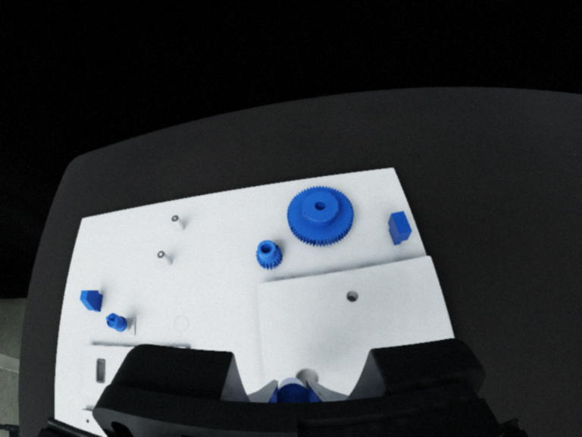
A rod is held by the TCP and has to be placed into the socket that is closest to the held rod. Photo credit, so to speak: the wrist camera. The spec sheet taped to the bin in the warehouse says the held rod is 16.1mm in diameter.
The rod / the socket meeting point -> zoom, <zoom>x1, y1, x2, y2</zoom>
<zoom>260, 337, 360, 437</zoom>
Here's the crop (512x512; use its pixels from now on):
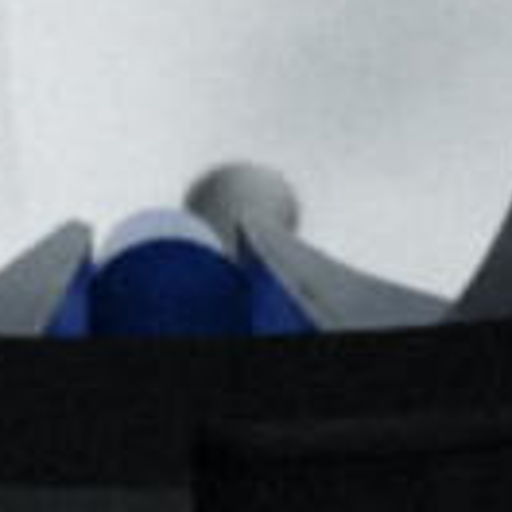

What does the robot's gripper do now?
Swing the rod's back end 6.2° left and 4.9° up in the image, pivoting on its leading end. Shift the rod 8.6 mm right and 7.6 mm up in the image. Then slide it straight in.
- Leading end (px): [161, 268]
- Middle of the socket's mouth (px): [240, 213]
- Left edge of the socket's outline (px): [180, 214]
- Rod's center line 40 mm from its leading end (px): [167, 307]
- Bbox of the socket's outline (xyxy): [181, 157, 299, 270]
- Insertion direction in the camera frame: [0.10, 0.53, 0.84]
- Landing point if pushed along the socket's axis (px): [179, 265]
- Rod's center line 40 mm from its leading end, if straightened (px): [123, 274]
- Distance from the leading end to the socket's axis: 11.5 mm
